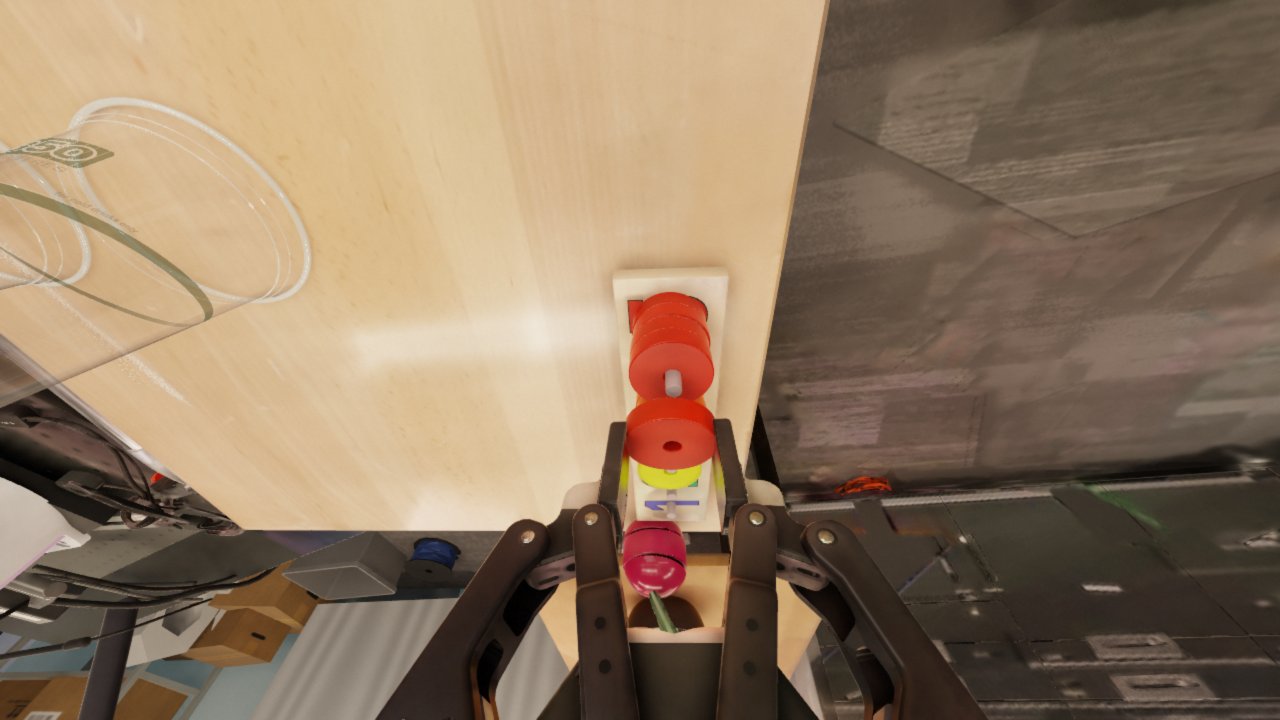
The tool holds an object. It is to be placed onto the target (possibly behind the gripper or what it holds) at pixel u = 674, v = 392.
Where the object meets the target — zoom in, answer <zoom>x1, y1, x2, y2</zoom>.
<zoom>590, 360, 740, 510</zoom>
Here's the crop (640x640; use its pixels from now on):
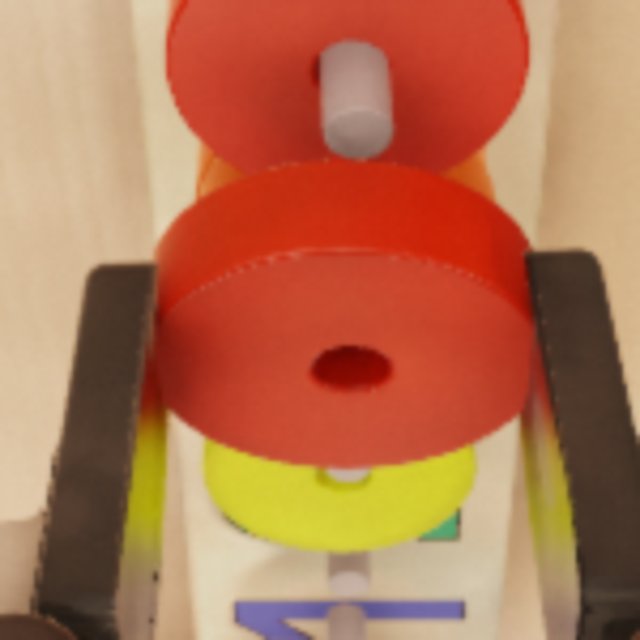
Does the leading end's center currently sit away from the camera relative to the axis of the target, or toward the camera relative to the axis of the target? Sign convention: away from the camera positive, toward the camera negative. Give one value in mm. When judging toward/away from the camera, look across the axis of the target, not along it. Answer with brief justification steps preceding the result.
Leading end at [342, 278], target at [358, 137]
Gap along the axis ≈ 9.2 mm
Pushed straight on, it lands at [340, 209]
Its miss has a component of 71.9 px away from the camera
Scale that way ≈ 7.32 px/mm
Offset = 71.9 / 7.32 = 9.8 mm
=> 9.8
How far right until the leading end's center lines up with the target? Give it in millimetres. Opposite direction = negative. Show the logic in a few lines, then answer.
Leading end at [342, 278], target at [358, 137]
Gap along the axis ≈ 9.2 mm
Pushed straight on, it lands at [340, 209]
Its miss has a component of 21.5 px left
Scale that way ≈ 10.19 px/mm
Offset = 21.5 / 10.19 = 2.1 mm
=> 2.1
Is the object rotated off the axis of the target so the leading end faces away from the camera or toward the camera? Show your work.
Leading end at [342, 278]
10 mm back along its center line: [344, 368]
If it were straight, that would be at [345, 359]
The difference has a component of 9.0 px away from the camera
At about 7.11 px/mm, that's 9.0 / 7.11 = 1.3 mm
Its rear end leans asin(1.3 / 10) = 7° that way, so its leading end points toward the camera
=> Toward
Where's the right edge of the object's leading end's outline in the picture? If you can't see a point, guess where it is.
[537, 274]
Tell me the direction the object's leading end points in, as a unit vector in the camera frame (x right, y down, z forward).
[0.04, -0.72, 0.70]
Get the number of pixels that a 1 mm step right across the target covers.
10.4
